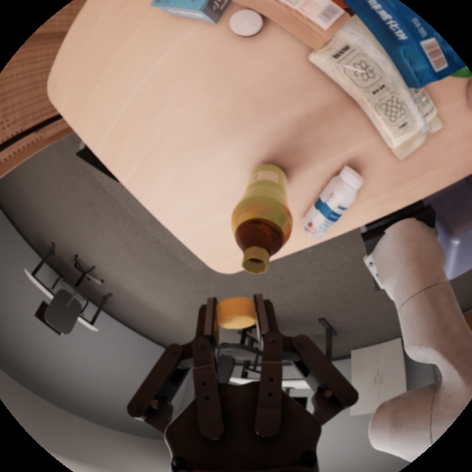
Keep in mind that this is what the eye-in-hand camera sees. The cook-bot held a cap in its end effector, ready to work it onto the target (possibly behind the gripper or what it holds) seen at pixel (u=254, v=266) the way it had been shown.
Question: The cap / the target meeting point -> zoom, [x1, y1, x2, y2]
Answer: [200, 260, 300, 360]
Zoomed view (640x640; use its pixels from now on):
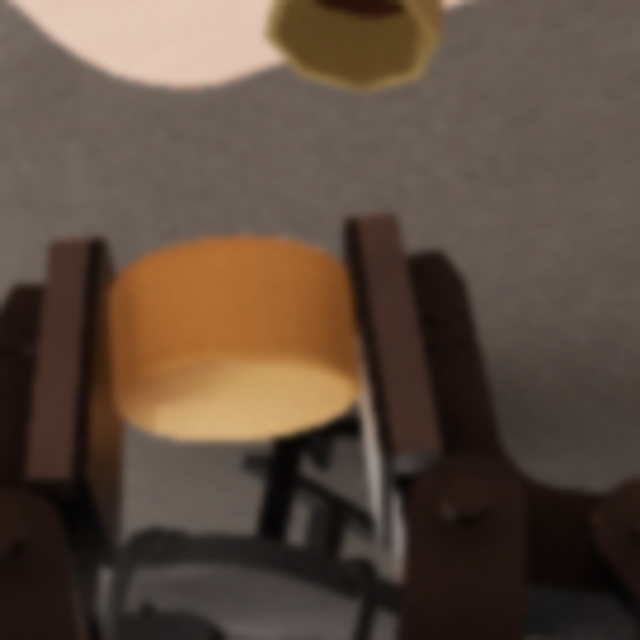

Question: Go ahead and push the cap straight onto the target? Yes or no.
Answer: No. Tilt the cap's back end 15° left, pivoting on its leading end. Move the cap 9.2 mm right and 5.4 mm towards the camera. Then guide it straight on.
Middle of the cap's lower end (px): x=229, y=287
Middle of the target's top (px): x=351, y=37
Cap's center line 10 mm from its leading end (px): x=234, y=359
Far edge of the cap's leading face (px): x=221, y=334
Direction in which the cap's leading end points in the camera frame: [-0.06, -0.70, 0.71]

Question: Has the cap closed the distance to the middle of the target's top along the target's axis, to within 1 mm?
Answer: No
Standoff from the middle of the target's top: 40.1 mm
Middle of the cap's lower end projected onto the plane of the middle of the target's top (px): x=284, y=47
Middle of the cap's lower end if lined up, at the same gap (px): x=305, y=283
